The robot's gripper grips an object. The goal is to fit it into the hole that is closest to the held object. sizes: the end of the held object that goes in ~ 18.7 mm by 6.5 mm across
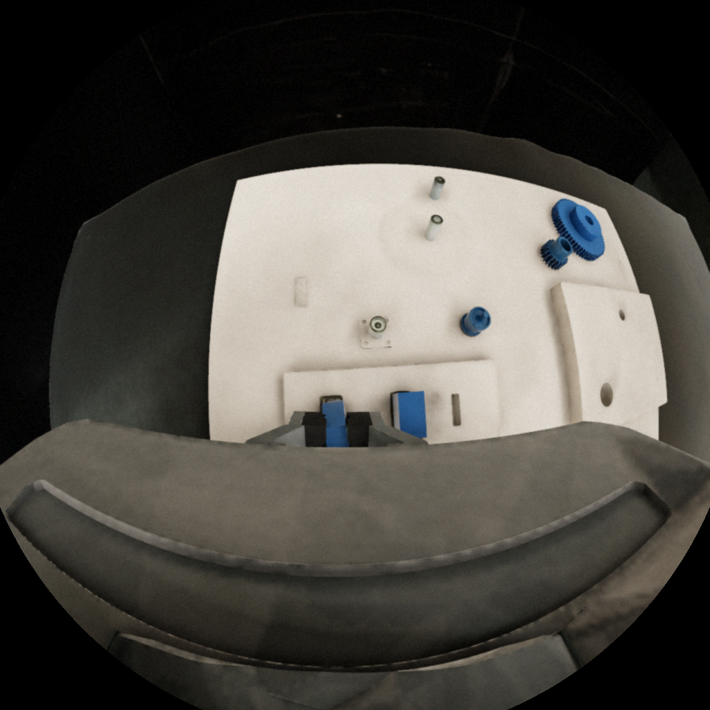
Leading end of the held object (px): (337, 418)
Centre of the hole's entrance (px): (332, 419)
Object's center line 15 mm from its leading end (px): (336, 428)
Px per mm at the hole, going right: 2.0
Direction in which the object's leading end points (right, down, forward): [-0.06, -0.07, 1.00]
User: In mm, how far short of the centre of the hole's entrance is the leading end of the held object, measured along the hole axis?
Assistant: Hard to tell from nearly end-on: probably 0 to 11 mm. A side view would settle it.
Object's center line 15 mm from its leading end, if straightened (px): (334, 420)
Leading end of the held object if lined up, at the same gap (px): (331, 419)
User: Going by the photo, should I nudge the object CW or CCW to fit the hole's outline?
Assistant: Nudge it 6° CW.
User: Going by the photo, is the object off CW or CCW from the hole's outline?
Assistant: It's off 6° CCW.
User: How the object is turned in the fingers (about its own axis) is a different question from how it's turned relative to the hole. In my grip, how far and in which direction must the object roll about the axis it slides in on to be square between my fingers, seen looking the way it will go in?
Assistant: 10° clockwise
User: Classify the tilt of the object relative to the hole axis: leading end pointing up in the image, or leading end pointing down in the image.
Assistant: Up
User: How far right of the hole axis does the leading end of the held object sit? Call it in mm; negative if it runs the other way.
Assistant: +2.8
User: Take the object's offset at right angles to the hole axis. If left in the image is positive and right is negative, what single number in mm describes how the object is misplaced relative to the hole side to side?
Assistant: -2.8 mm
